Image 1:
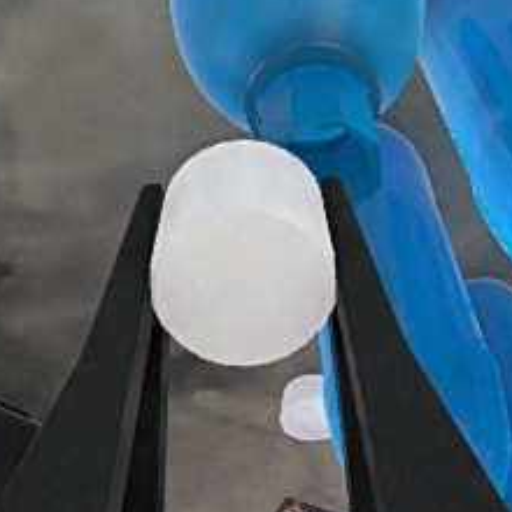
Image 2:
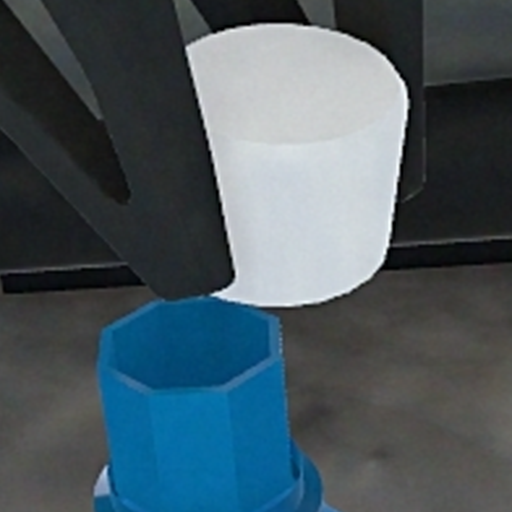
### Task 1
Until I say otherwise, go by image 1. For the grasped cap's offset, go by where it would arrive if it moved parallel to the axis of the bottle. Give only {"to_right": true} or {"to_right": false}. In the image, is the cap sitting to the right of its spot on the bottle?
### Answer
{"to_right": false}

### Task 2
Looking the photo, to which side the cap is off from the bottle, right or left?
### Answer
Left

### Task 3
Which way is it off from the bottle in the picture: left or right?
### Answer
Left

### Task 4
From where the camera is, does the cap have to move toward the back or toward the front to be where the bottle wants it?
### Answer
front

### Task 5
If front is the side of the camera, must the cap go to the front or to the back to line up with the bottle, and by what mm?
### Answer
To the front, 0.9 mm.

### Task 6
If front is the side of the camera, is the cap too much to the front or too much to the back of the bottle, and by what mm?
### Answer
Too much to the back, 0.9 mm.

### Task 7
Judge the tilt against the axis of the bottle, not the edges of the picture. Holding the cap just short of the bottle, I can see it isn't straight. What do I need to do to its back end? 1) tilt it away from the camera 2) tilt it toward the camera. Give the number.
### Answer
1

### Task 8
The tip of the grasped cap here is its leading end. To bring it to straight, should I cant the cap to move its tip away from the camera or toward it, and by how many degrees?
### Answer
Tip toward the camera, 11.6°
